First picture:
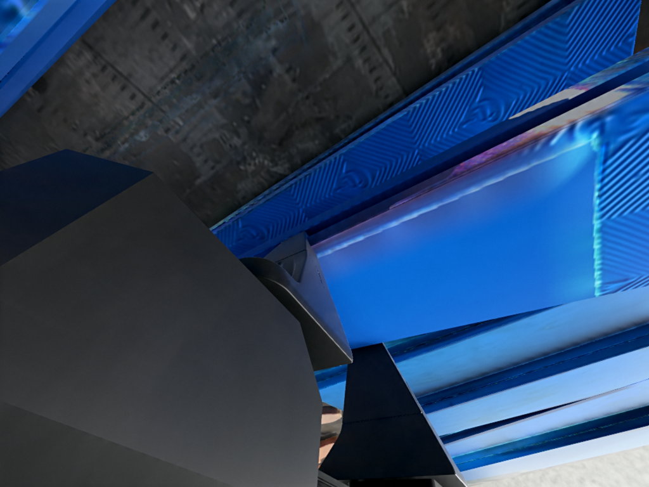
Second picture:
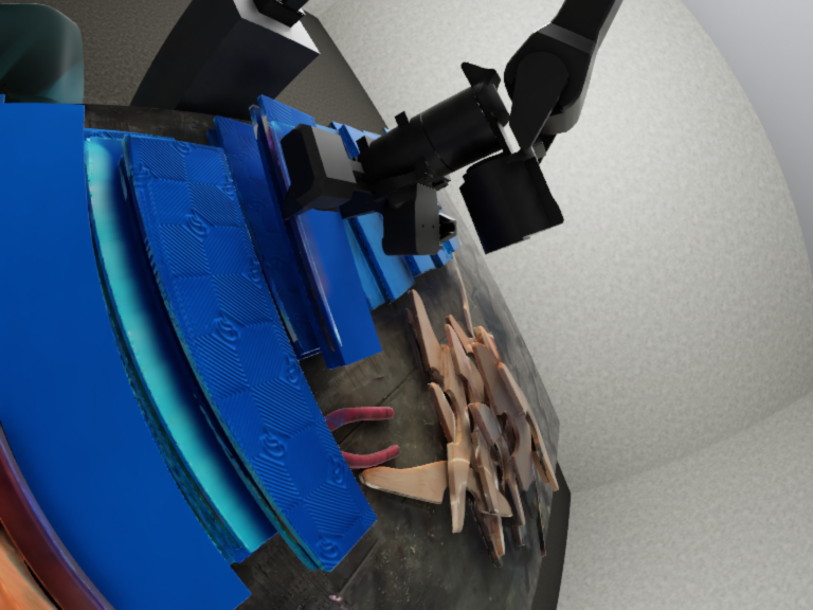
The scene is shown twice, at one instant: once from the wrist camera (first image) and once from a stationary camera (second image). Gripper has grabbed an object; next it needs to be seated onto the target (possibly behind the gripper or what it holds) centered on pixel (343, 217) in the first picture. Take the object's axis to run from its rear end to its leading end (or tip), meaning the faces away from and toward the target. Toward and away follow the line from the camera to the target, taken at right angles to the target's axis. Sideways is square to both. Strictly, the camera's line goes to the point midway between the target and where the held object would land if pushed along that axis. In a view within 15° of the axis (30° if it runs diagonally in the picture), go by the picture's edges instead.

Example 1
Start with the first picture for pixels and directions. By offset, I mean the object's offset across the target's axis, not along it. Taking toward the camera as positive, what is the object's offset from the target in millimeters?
-19.4 mm

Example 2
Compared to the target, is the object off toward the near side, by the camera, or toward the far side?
Toward the far side, 19.4 mm.

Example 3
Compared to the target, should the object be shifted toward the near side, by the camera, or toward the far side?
Toward the near side, 19.4 mm.

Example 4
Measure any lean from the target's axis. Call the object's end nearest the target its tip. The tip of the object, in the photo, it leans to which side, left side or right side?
right

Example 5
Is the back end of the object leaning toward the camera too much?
No

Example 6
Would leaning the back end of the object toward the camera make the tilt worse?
No

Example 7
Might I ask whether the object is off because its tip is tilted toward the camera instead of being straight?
Yes

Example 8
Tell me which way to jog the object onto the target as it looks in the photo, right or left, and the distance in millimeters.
Right, 20.5 millimeters
